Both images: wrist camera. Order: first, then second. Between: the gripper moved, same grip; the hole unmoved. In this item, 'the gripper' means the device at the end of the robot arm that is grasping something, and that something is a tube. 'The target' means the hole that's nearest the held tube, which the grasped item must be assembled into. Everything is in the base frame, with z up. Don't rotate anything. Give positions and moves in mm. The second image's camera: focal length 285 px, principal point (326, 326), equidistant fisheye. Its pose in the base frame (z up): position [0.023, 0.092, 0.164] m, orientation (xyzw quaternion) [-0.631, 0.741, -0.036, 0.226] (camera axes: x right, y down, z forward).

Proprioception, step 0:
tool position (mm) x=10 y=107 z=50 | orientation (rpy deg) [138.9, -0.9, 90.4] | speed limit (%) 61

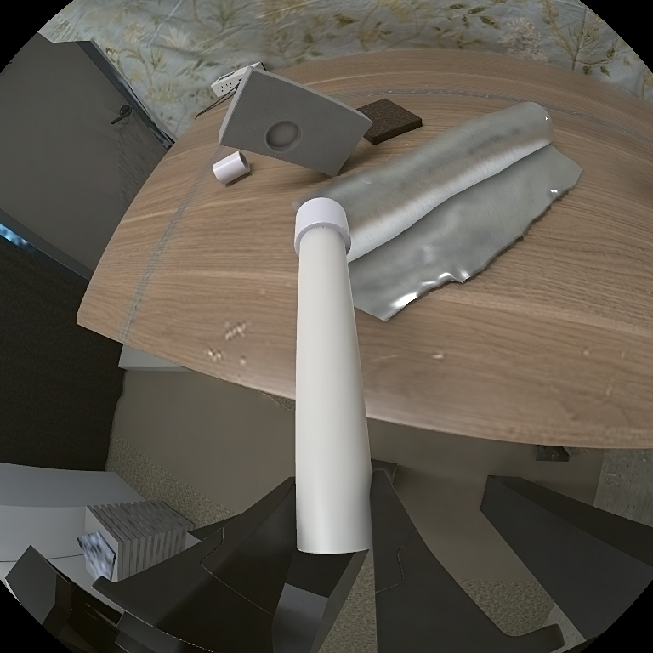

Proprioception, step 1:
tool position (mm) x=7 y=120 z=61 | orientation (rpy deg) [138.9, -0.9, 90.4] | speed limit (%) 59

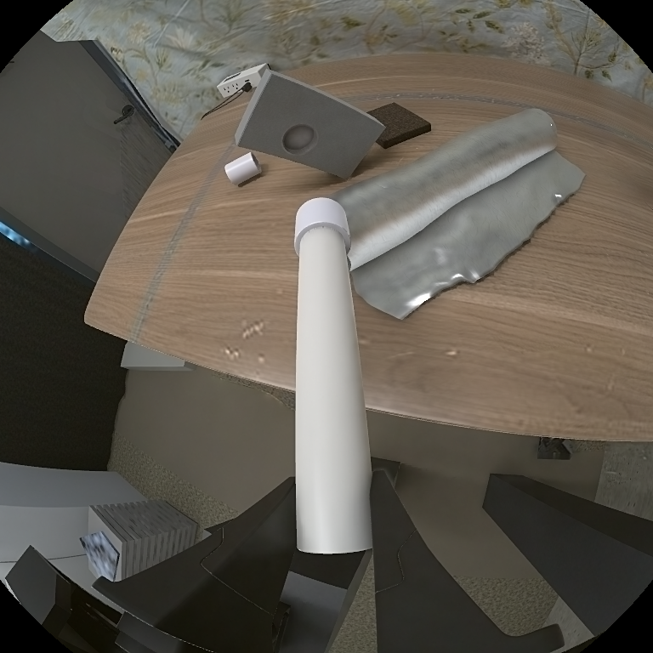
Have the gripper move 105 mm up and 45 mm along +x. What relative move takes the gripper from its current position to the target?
x=45 y=0 z=105
